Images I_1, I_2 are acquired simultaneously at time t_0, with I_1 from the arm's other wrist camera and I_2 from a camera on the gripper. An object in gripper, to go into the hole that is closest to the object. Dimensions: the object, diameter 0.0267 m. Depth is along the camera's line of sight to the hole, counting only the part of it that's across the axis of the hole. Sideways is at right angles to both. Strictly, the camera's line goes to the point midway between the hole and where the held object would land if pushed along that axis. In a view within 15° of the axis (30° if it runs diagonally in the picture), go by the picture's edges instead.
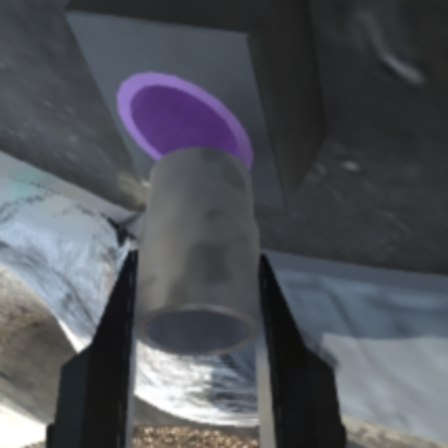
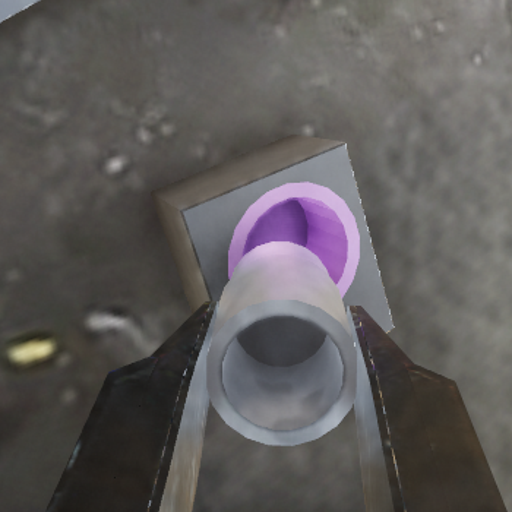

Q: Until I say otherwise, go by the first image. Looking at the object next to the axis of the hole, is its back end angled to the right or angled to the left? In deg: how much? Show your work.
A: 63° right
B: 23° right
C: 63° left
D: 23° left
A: Leading end at [200, 178]
30 mm back along its center line: [197, 289]
If it were straight, that would be at [139, 278]
The difference has a component of 54.7 px to the right
At about 4.58 px/mm, that's 54.7 / 4.58 = 11.9 mm
Its back end leans asin(11.9 / 30) = 23° that way, so its leading end points to the left
Answer: B

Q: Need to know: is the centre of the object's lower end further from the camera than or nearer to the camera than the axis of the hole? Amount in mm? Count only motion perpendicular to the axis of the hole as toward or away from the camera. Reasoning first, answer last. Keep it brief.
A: The first image: leading end at [200, 178], hole at [183, 132]
The second image: leading end at [280, 290], hole at [297, 255]
Let g be the gap along the axis, d the offset away from the first image's camera, and s the offset to the right in the first image
s ≈ 9.5 mm
In the first image it looks 6.8 mm out along the axis: 0.83 g + 0.55 d - 0.02 s = 6.8
In the second image it looks 9.0 mm across the axis (down is positive): -0.97 d + 0.23 s = 9.0
Solving: g = 13.1 mm, d = -7.0 mm
Answer: 7.0 mm nearer

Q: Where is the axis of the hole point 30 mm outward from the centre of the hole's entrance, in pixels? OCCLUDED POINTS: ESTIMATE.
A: [125, 221]

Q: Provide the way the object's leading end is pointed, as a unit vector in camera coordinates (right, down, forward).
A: [-0.01, -0.85, 0.52]

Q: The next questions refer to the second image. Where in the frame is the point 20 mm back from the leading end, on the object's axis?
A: [281, 325]

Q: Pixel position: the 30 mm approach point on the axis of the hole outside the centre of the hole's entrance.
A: [360, 289]

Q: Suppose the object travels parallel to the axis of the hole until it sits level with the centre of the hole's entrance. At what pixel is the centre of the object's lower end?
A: [257, 275]

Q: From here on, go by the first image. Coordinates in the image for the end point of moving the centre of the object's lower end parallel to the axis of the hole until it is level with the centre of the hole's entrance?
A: [224, 139]
